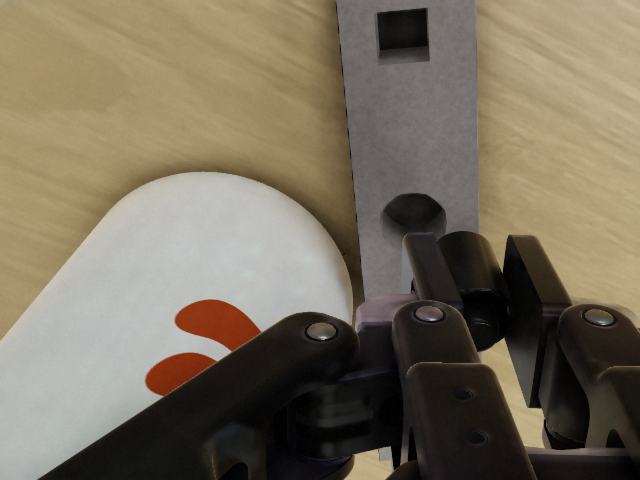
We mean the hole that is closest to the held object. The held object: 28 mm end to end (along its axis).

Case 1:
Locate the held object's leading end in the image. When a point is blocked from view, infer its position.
[460, 256]
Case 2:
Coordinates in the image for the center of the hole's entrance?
[413, 223]
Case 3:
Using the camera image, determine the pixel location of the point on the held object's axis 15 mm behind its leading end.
[468, 297]
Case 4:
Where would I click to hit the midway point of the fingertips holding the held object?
[467, 274]
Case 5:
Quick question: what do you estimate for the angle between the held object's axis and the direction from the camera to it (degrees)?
39
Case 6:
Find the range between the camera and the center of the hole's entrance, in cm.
20.6 cm
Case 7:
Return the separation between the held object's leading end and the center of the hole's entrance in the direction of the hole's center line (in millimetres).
25
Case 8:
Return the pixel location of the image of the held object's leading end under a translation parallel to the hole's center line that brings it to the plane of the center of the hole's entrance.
[454, 213]
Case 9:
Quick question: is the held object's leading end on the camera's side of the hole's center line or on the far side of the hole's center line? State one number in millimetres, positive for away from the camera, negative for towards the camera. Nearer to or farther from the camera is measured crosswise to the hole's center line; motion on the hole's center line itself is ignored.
-2
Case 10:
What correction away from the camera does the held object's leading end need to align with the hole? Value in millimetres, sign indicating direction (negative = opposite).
2
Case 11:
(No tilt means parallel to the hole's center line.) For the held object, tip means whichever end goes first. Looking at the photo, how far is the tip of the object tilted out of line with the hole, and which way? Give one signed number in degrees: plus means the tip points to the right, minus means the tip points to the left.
-2°
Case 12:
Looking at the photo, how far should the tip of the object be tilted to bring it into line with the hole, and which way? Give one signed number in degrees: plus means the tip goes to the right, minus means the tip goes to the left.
2°
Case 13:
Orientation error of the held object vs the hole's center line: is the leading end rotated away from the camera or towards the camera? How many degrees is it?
10 deg towards
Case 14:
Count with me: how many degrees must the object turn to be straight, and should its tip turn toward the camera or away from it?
10 degrees, away from the camera.
